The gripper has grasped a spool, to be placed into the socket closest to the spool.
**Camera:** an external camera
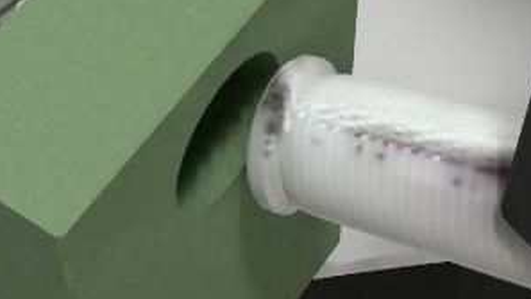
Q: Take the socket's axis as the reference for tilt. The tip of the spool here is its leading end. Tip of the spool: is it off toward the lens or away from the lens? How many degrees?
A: Away from the lens, 8°
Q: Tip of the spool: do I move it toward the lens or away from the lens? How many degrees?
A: Toward the lens, 8°
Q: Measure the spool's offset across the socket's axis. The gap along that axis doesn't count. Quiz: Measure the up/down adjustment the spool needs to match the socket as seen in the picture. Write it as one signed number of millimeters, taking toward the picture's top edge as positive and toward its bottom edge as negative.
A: -4 mm
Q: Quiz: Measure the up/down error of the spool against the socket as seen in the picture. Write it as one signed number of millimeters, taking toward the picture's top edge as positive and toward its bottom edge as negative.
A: +4 mm
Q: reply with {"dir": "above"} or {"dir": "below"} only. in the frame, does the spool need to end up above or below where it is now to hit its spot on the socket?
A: {"dir": "below"}
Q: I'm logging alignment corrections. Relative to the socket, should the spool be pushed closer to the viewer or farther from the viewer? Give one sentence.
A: It should be pushed closer to the viewer.
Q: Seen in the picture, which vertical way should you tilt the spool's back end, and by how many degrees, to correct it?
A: Down, 11°
